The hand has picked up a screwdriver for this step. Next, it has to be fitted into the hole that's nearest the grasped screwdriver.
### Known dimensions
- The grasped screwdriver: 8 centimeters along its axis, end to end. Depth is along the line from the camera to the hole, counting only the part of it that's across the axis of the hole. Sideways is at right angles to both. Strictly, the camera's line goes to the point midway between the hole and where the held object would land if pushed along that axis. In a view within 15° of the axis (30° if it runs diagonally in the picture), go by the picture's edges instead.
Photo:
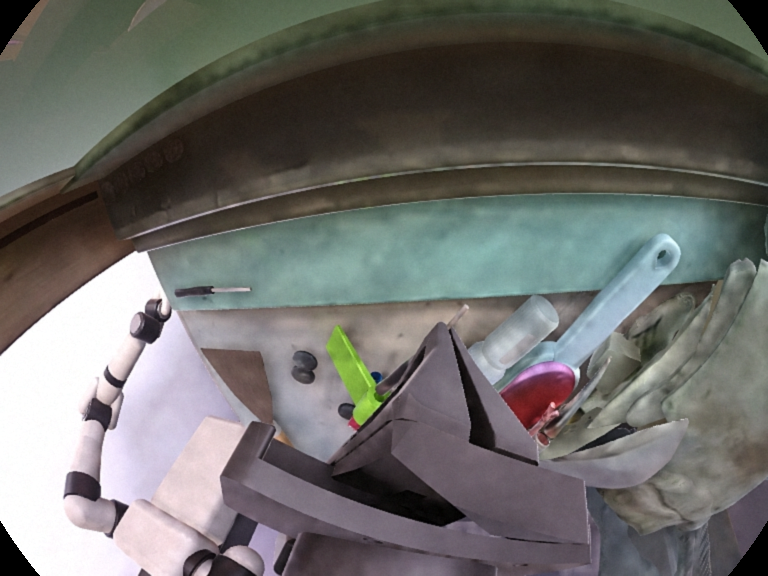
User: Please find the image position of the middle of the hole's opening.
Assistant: [380, 397]
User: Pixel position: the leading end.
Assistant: [380, 390]
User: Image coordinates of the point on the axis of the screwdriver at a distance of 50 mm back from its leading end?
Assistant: [435, 349]
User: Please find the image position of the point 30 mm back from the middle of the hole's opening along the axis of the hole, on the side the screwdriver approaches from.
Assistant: [402, 368]
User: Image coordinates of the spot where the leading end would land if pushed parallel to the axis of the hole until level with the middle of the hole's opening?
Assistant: [374, 398]
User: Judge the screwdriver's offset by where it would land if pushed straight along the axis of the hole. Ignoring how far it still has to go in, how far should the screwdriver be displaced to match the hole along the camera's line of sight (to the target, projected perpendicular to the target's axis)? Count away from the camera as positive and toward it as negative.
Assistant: +4 mm
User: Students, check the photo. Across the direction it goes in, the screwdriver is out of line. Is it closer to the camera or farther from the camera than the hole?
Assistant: Closer
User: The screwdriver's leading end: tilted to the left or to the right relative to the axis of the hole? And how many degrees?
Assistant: Left, 12 degrees
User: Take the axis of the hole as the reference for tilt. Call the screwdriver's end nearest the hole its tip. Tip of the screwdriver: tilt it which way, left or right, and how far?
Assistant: 12° to the right
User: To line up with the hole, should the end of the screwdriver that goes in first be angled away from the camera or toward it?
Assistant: toward
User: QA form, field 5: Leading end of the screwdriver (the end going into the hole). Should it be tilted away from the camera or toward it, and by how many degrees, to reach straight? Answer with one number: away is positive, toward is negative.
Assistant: -3°
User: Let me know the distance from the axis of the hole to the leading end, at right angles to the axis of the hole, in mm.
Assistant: 5 mm
